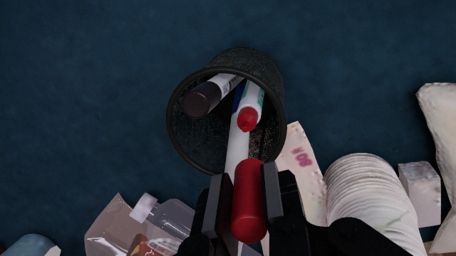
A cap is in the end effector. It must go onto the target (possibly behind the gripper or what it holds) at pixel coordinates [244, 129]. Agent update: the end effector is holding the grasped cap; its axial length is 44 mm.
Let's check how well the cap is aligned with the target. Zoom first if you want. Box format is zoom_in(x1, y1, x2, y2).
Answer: zoom_in(190, 110, 300, 220)
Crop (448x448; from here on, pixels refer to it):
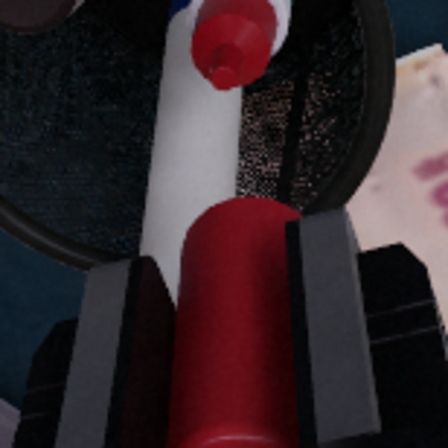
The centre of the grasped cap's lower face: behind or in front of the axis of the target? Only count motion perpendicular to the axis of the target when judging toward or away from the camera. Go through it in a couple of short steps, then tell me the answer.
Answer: Leading end at [251, 257], target at [222, 79]
Gap along the axis ≈ 34.6 mm
Pushed straight on, it lands at [278, 134]
Its miss has a component of 38.3 px away from the viewer
Scale that way ≈ 6.12 px/mm
Offset = 38.3 / 6.12 = 6.3 mm
Final answer: Behind
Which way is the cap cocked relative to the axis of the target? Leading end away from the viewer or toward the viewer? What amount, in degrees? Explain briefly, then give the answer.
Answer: Leading end at [251, 257]
30 mm back along its center line: [243, 405]
If it were straight, that would be at [219, 408]
The difference has a component of 9.2 px toward the viewer
At about 7.7 px/mm, that's 9.2 / 7.7 = 1.2 mm
Its back end leans asin(1.2 / 30) = 2° that way, so its leading end points away from the viewer
Final answer: Away, 2°
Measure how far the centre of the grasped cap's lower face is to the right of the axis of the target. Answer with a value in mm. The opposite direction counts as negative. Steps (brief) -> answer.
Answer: Leading end at [251, 257], target at [222, 79]
Gap along the axis ≈ 34.6 mm
Pushed straight on, it lands at [278, 134]
Its miss has a component of 67.6 px to the right
Scale that way ≈ 6.83 px/mm
Offset = 67.6 / 6.83 = 9.9 mm
Final answer: 9.9
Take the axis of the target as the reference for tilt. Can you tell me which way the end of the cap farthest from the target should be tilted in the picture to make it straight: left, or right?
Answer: Left
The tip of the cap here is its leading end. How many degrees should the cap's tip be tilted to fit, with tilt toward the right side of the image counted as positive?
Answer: 4°
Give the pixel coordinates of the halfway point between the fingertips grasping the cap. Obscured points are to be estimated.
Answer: [241, 340]
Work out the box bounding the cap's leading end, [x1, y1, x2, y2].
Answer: [181, 195, 322, 317]
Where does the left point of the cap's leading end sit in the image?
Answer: [182, 241]
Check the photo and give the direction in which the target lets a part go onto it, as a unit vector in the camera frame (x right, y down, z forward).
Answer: [0.18, -0.40, 0.90]
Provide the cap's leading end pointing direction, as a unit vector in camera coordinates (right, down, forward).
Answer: [0.09, -0.39, 0.92]
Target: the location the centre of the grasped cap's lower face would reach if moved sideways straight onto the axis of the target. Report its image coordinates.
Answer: [185, 194]
